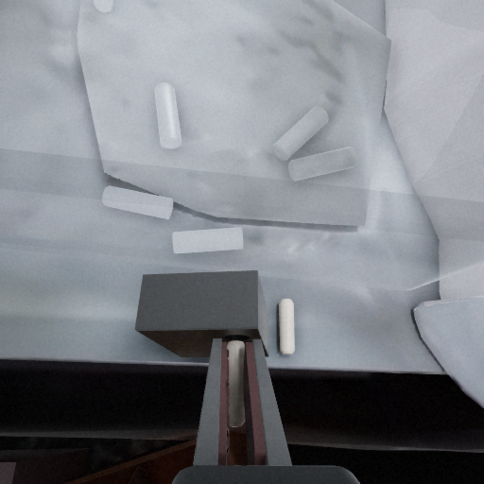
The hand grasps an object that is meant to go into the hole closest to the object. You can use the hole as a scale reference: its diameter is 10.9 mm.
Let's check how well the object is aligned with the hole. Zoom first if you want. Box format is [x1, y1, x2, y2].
[190, 320, 310, 440]
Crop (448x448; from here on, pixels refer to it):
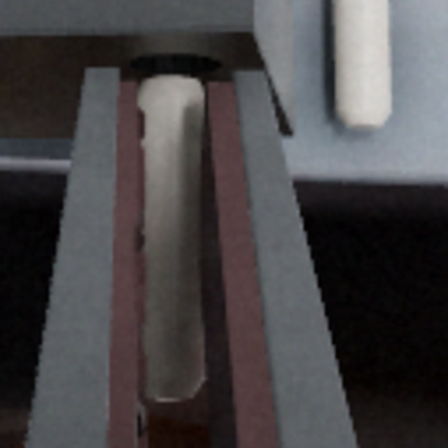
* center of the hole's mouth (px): [175, 64]
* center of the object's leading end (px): [171, 78]
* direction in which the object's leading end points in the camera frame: [0.01, -0.89, 0.46]
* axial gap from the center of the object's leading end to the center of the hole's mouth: 2.0 mm
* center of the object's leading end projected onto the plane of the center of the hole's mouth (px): [171, 60]
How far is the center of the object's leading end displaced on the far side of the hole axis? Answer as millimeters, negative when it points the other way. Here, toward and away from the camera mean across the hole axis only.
-1.8
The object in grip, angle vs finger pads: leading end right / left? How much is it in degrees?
0 deg
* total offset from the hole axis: 1.8 mm
